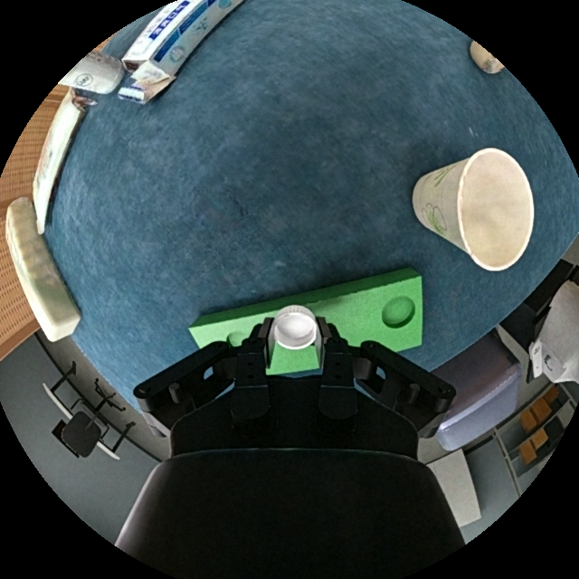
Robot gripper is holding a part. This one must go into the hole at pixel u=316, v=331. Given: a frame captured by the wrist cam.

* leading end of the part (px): (294, 321)
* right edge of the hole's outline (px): (334, 333)
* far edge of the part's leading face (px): (293, 337)
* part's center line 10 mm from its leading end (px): (294, 329)
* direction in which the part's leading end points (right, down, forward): [0.02, -0.42, 0.91]
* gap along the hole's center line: 20 mm
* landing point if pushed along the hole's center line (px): (297, 309)
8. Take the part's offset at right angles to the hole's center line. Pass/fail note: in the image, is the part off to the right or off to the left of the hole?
Off to the left
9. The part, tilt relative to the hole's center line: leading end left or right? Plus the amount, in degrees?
left, 6°
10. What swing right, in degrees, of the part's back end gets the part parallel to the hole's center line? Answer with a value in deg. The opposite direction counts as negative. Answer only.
-6
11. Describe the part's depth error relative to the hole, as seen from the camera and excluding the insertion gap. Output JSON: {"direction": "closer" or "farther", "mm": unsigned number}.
{"direction": "closer", "mm": 21}
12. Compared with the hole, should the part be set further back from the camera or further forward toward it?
Further back
